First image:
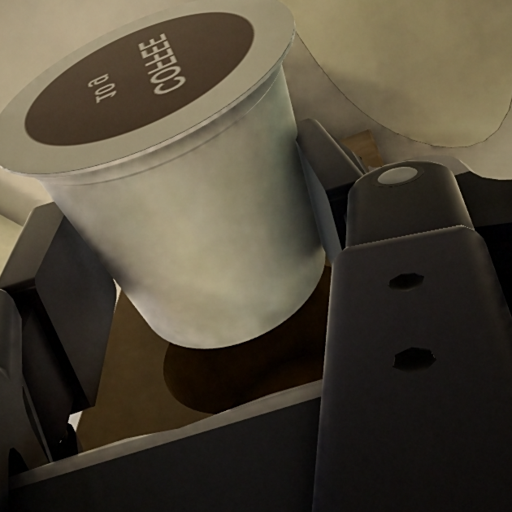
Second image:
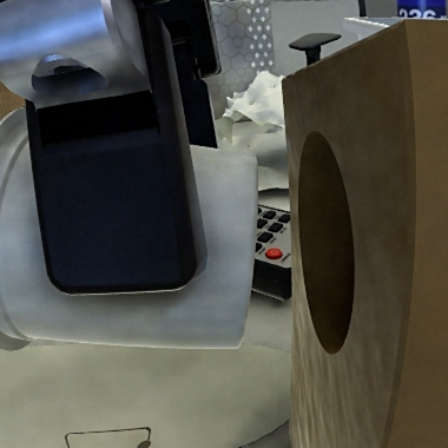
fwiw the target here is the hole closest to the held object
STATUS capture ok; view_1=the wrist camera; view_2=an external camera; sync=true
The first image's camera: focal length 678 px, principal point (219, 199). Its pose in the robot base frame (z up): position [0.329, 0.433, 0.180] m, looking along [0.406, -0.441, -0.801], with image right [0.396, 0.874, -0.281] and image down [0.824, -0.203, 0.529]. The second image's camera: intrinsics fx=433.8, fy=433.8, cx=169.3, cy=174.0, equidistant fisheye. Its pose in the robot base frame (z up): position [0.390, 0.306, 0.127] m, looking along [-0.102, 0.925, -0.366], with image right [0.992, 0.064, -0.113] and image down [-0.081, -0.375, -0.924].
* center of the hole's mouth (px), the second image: (320, 243)
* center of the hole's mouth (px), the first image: (260, 330)
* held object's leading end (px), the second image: (248, 251)
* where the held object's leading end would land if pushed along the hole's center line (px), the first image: (259, 329)
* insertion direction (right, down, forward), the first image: [0.40, 0.82, 0.41]
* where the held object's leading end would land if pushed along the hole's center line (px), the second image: (320, 245)
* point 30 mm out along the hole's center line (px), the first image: (198, 206)
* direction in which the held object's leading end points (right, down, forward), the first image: [0.35, 0.77, 0.54]
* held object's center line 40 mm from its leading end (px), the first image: (148, 97)
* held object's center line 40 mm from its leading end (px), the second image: (49, 232)
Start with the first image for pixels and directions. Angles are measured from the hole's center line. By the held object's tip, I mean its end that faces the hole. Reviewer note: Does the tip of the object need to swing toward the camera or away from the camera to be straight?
The tip needs to swing 9° toward the camera.
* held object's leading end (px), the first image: (232, 274)
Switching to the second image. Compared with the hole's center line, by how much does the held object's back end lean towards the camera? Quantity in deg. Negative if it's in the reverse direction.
-1
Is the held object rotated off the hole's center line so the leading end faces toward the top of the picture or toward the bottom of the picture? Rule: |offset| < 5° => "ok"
down
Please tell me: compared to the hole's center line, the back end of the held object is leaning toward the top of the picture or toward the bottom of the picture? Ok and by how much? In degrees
up, 9°
